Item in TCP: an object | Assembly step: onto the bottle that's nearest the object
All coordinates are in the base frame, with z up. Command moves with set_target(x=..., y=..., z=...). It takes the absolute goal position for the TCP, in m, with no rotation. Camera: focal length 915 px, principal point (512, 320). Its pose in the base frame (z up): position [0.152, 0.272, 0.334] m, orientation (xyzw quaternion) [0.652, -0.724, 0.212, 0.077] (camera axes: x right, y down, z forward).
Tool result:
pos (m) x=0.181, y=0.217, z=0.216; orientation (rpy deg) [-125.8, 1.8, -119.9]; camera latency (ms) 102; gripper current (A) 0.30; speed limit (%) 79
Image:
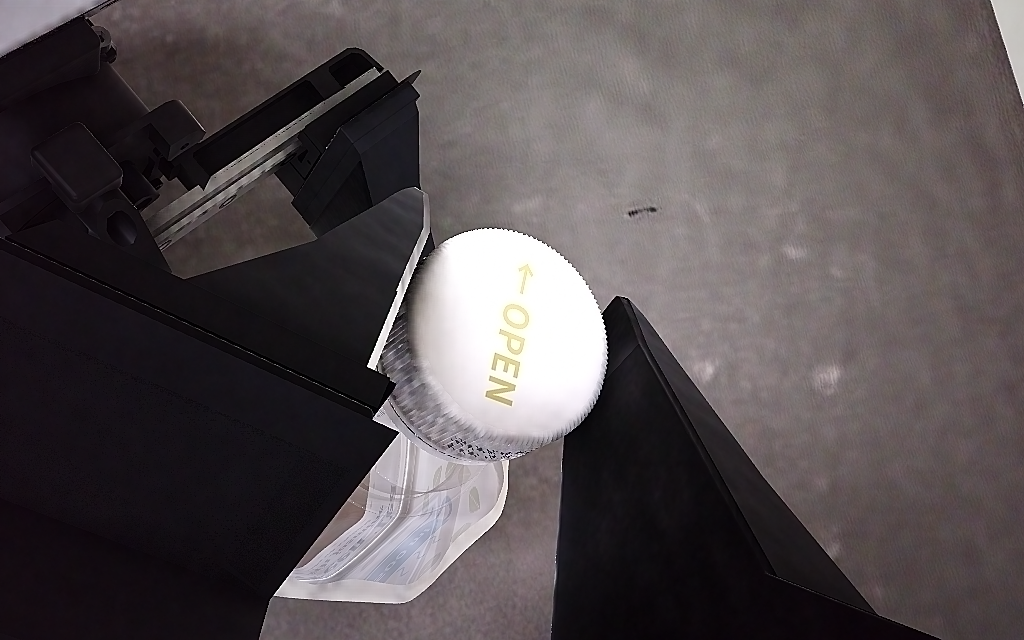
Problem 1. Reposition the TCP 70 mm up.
set_target(x=0.181, y=0.217, z=0.286)
